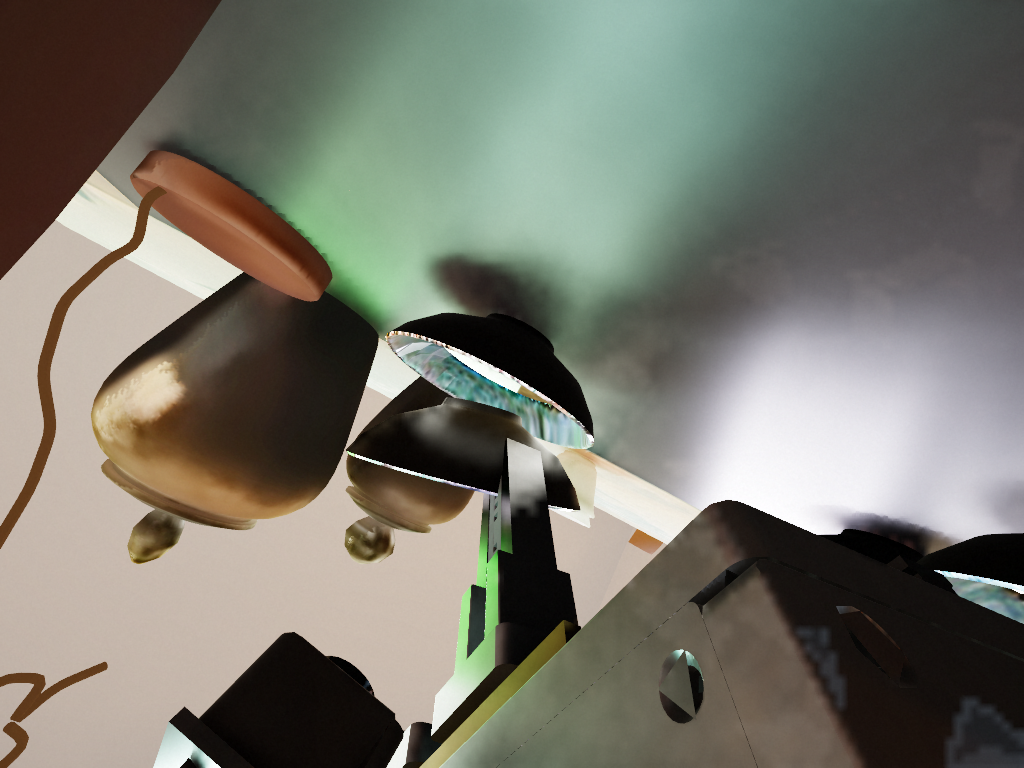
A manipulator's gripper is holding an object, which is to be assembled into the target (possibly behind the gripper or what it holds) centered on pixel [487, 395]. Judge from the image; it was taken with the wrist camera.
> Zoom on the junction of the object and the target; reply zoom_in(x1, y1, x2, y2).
zoom_in(320, 190, 700, 570)
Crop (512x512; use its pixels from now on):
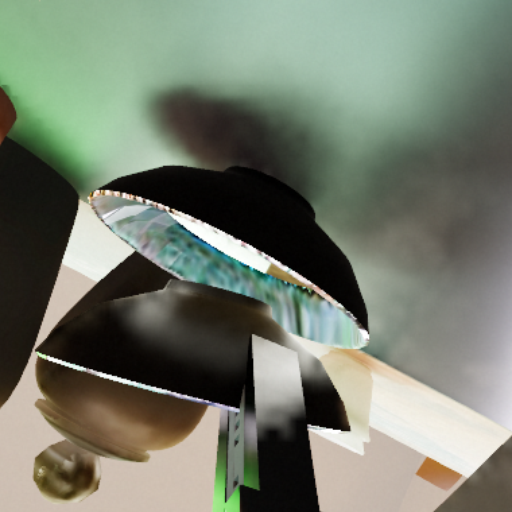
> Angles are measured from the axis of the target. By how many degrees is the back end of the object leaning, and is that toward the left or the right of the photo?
13°, toward the right.
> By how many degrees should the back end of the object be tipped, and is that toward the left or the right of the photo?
13°, toward the left.
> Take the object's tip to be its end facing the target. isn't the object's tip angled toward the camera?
yes
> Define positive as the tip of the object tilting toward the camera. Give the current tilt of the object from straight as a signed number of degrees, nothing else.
3
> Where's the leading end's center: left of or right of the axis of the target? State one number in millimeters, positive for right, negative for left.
0.8
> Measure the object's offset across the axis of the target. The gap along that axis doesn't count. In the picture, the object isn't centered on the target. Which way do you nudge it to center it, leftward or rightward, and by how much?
Leftward, 0.8 mm
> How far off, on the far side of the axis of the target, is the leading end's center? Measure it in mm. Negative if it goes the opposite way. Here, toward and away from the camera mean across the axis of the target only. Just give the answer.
0.5
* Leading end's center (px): (220, 294)
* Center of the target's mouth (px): (226, 277)
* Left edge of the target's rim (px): (95, 207)
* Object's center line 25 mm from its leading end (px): (196, 384)
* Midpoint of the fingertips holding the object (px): (259, 368)
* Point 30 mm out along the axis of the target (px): (173, 375)
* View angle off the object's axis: 84°
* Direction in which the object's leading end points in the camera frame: [0.25, -0.95, 0.17]
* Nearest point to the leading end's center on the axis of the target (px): (217, 292)
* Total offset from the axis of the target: 1.0 mm
